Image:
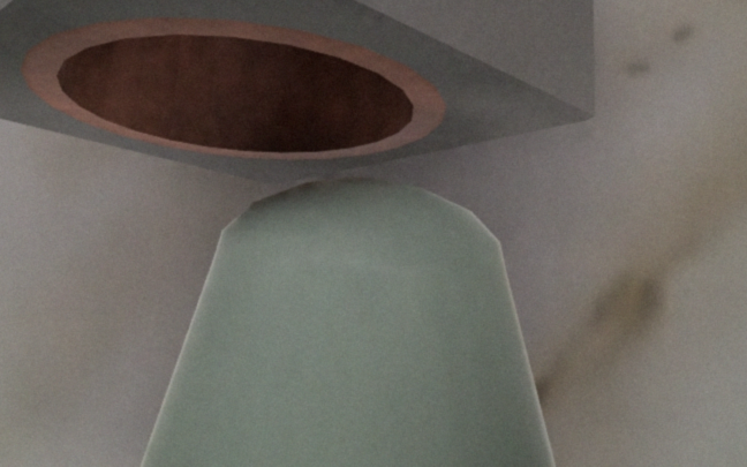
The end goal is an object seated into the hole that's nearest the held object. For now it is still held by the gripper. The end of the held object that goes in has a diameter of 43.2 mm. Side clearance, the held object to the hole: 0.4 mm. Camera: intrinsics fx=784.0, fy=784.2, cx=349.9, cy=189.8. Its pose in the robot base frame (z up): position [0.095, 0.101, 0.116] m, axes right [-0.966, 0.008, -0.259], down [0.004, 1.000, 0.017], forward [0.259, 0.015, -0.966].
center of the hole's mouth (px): (240, 106)
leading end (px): (365, 178)
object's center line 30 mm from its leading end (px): (352, 419)
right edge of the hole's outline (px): (412, 119)
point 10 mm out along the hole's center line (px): (233, 182)
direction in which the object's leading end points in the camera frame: [0.06, -1.00, 0.04]
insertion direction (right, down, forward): [0.05, -0.97, 0.22]
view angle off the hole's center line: 72 degrees
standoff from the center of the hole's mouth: 8.5 mm
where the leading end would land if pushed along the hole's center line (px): (368, 113)
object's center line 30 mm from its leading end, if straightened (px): (352, 427)
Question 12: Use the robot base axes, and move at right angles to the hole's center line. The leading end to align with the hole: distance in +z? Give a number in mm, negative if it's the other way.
4.2
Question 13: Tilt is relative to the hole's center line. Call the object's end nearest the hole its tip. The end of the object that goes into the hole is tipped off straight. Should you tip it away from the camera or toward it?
away
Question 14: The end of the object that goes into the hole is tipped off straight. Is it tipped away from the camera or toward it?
toward
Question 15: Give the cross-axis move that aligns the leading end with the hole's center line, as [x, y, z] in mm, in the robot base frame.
[15.8, -1.0, 4.2]
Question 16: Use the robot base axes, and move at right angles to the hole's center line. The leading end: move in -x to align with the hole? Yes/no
no
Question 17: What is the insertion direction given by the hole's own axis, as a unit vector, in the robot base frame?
[0.00, -0.97, -0.24]
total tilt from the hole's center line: 10 degrees
